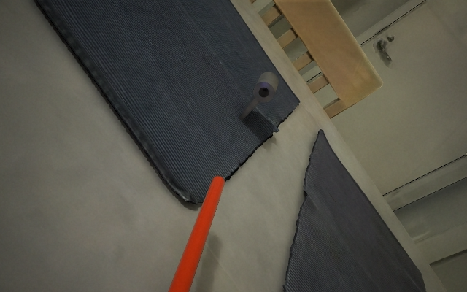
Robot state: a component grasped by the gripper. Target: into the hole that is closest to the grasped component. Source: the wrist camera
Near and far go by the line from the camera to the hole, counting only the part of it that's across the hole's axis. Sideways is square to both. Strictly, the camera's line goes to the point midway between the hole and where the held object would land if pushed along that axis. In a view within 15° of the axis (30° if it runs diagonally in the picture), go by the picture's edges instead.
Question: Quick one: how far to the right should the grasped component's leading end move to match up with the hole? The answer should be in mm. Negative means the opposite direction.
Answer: 3
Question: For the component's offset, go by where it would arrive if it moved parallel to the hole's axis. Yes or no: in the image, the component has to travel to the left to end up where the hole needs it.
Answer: No
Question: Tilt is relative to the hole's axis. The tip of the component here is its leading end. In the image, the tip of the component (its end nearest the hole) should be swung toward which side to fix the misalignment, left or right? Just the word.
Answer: right
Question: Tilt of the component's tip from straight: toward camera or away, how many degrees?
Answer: Away, 3°
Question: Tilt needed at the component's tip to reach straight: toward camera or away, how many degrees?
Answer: Toward, 3°
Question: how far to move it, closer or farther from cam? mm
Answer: closer, 8 mm
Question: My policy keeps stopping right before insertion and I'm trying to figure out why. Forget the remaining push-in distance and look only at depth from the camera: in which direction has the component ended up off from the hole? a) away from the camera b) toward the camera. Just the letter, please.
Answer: a
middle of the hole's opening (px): (263, 92)
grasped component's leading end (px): (218, 181)
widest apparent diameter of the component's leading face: 13 px
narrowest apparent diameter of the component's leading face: 11 px
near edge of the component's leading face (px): (220, 176)
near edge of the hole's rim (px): (265, 87)
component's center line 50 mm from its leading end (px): (201, 229)
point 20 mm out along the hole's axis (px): (260, 98)
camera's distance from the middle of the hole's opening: 38.2 cm
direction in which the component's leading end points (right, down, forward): [0.14, -0.40, 0.90]
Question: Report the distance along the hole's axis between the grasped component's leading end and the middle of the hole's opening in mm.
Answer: Unclear from this far: about 135 to 175 mm. A closer look would help.
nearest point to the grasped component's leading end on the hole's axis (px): (227, 173)
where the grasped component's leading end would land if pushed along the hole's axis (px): (257, 98)
